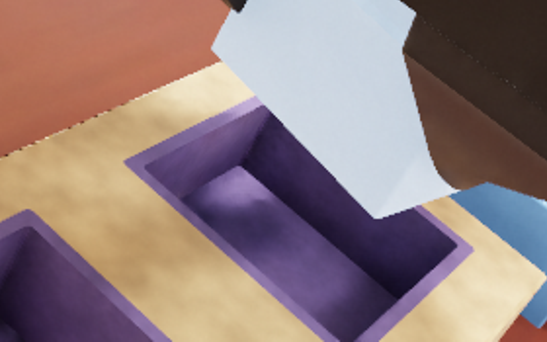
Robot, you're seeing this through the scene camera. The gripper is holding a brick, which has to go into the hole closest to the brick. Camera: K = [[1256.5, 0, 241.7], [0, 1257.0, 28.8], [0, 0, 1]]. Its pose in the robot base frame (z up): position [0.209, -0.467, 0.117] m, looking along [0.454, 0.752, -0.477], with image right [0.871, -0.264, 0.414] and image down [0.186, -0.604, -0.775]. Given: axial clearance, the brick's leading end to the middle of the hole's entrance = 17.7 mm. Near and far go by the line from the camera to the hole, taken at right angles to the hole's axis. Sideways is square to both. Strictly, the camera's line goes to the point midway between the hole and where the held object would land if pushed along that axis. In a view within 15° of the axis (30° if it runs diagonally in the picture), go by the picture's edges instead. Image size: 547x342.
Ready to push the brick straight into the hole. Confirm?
No. Roll the brick 12 degrees counterclockwise, as seen from its back end. Then push it straight in.
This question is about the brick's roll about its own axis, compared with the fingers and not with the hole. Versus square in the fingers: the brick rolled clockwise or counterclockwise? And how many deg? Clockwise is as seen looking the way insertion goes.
clockwise, 11 degrees
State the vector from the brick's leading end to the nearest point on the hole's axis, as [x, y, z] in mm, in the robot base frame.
[0.2, -0.1, 0.0]
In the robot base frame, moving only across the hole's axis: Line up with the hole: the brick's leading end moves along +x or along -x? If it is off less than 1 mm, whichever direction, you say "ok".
ok
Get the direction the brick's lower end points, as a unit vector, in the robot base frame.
[0.00, -0.01, -1.00]
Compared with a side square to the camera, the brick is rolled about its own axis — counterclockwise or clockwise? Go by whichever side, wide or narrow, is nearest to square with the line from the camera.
clockwise
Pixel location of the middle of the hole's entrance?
(308, 208)
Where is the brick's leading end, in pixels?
(365, 111)
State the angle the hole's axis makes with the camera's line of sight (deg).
56 degrees
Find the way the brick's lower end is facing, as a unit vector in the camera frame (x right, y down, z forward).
[-0.41, 0.78, 0.47]
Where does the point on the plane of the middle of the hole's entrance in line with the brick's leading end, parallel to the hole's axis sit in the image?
(306, 207)
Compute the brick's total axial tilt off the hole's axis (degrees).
0 degrees
